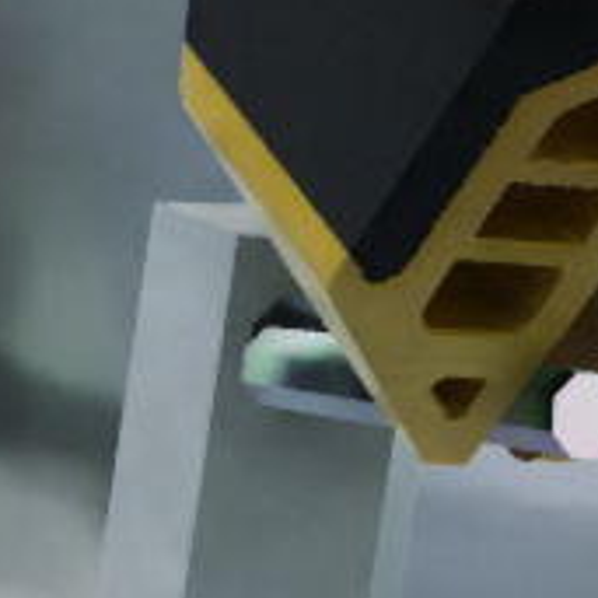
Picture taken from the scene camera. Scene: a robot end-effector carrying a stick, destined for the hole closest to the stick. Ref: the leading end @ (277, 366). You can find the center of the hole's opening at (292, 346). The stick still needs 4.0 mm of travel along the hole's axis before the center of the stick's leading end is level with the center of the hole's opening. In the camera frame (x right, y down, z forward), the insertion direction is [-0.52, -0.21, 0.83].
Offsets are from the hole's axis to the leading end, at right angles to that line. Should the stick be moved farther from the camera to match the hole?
Yes

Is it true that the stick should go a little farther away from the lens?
Yes

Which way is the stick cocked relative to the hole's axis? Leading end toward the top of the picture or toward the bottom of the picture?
down

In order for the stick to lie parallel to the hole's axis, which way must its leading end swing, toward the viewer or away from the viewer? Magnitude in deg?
toward, 9°

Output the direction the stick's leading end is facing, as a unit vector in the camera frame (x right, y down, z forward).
[-0.44, -0.05, 0.90]

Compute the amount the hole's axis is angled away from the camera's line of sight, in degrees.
38°

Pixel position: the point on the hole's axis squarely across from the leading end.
(316, 356)

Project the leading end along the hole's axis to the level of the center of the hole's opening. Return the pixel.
(253, 356)
